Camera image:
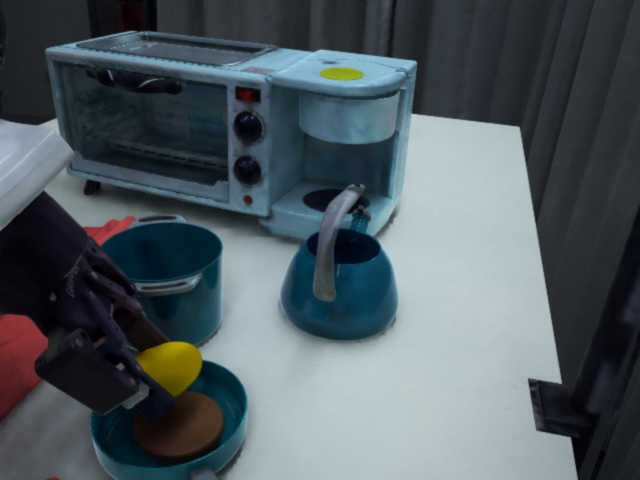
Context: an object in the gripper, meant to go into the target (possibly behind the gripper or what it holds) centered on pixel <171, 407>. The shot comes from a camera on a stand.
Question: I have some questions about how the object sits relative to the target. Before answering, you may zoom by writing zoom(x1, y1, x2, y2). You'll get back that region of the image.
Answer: zoom(30, 160, 350, 480)
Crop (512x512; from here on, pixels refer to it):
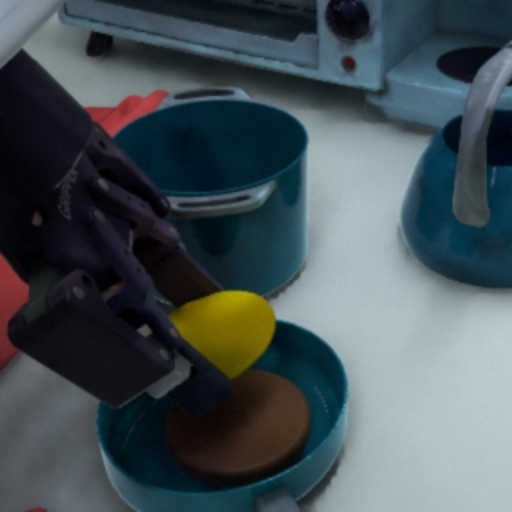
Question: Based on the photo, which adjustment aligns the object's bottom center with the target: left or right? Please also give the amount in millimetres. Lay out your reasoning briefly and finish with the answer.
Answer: Bottom at [207, 342], target at [225, 396]
Gap along the axis ≈ 18.4 mm
Pushed straight in, it lands at [210, 371]
Its miss has a component of 13.1 px left
Scale that way ≈ 2.2 px/mm
Offset = 13.1 / 2.2 = 6.0 mm
Final answer: Right, 6.0 mm
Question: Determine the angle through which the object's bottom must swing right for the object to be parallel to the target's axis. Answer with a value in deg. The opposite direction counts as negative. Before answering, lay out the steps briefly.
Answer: Bottom at [207, 342]
10 mm back along its center line: [199, 327]
If it were straight, that would be at [205, 325]
The difference has a component of 5.8 px left
At about 2.24 px/mm, that's 5.8 / 2.24 = 2.6 mm
Its back end leans asin(2.6 / 10) = 15° that way, so its bottom points right
Final answer: -15
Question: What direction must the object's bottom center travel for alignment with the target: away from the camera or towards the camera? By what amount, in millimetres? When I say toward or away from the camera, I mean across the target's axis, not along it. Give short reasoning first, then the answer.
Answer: Bottom at [207, 342], target at [225, 396]
Gap along the axis ≈ 18.4 mm
Pushed straight in, it lands at [210, 371]
Its miss has a component of 26.8 px away from the camera
Scale that way ≈ 1.48 px/mm
Offset = 26.8 / 1.48 = 18.1 mm
Final answer: Towards, 18.1 mm
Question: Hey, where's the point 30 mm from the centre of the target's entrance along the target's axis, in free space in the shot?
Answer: [221, 346]
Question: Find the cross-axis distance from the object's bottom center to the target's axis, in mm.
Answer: 19.1 mm
